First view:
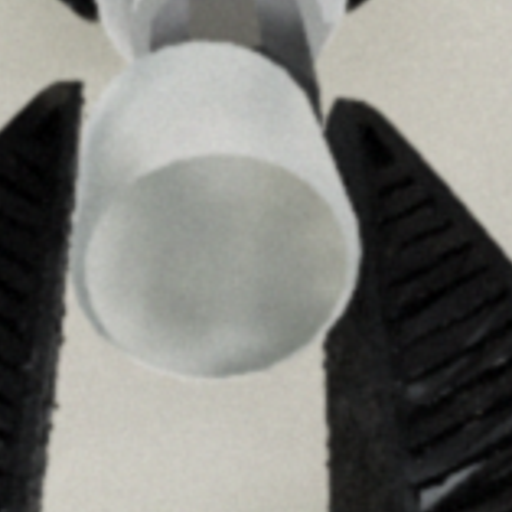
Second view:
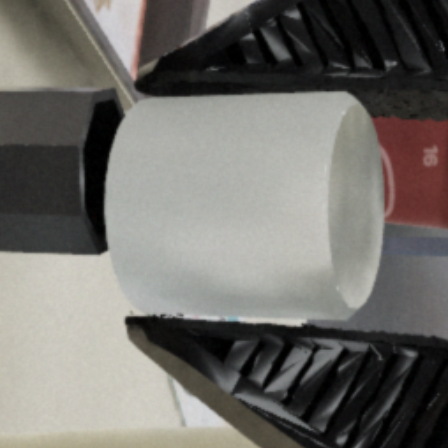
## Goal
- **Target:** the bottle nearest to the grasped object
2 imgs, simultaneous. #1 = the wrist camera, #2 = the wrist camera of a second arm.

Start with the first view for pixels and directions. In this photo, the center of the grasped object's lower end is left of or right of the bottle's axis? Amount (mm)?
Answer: 4 mm left
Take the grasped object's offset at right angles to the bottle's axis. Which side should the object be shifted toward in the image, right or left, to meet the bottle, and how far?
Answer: Right, 4 mm
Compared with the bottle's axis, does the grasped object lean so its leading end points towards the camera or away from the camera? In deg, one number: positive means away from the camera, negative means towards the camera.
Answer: 8
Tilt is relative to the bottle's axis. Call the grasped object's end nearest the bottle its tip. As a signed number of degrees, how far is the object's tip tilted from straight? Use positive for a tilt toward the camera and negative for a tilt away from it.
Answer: -8°
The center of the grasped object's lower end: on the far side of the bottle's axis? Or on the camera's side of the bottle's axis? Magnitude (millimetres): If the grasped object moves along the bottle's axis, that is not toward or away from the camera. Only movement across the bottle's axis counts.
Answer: 0 mm
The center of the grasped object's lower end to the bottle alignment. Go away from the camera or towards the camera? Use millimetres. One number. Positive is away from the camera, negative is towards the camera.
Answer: 0
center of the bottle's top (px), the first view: [237, 125]
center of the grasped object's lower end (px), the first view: [202, 154]
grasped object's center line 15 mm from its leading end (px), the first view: [209, 215]
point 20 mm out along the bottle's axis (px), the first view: [248, 226]
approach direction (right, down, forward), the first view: [-0.02, -0.42, 0.91]
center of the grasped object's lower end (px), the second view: [153, 207]
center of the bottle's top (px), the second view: [107, 171]
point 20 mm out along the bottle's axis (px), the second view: [262, 174]
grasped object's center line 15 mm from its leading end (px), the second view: [266, 207]
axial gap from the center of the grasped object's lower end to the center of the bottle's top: 6 mm
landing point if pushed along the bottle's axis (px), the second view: [106, 205]
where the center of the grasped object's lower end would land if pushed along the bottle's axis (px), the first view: [200, 125]
